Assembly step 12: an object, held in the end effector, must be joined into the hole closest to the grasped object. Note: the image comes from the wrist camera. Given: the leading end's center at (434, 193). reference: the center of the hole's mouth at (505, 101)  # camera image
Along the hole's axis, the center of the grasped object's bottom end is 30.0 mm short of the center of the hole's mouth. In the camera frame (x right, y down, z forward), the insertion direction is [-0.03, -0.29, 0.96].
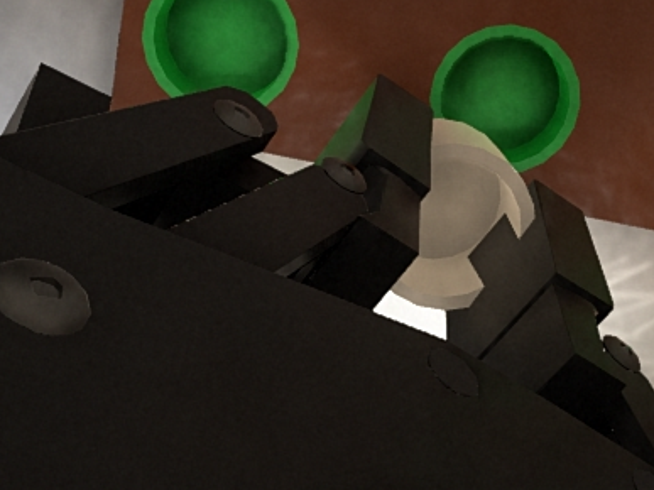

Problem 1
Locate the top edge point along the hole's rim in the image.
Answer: (507, 35)
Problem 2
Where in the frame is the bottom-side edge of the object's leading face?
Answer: (433, 266)
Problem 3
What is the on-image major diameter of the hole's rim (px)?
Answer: 130
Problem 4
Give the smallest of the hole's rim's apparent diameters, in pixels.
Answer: 125
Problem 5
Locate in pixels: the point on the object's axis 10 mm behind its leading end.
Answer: (444, 217)
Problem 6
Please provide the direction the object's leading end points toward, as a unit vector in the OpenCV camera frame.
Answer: [-0.10, -0.29, 0.95]
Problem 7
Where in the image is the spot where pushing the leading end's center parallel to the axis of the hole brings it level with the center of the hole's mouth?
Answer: (424, 138)
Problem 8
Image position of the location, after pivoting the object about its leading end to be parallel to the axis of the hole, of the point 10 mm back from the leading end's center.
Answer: (438, 217)
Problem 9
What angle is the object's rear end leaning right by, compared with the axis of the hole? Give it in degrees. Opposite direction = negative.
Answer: 4
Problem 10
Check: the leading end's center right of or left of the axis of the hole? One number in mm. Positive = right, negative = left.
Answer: -12
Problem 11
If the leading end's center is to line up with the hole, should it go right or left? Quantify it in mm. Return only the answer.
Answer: 12 mm right
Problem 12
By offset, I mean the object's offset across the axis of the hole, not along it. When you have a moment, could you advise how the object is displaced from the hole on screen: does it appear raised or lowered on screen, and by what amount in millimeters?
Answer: Lowered, 6 mm
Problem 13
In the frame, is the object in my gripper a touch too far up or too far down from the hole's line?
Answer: down
